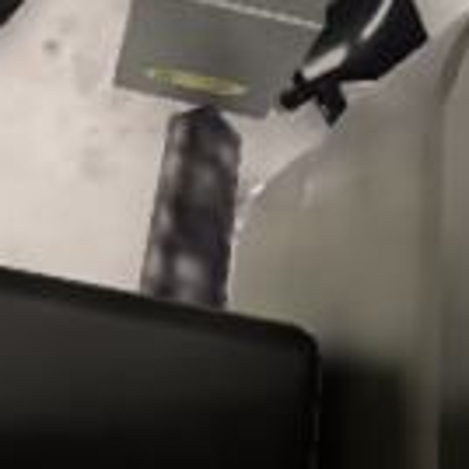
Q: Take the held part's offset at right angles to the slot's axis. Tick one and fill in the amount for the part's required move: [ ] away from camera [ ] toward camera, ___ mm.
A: Toward camera, 6.7 mm
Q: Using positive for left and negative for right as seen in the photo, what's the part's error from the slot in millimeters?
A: -1.8 mm
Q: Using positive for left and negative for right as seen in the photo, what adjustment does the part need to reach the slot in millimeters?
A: +1.8 mm
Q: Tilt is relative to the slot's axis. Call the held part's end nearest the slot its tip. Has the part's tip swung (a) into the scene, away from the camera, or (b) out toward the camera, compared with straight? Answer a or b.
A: b
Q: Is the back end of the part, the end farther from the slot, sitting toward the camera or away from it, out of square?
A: Away from it
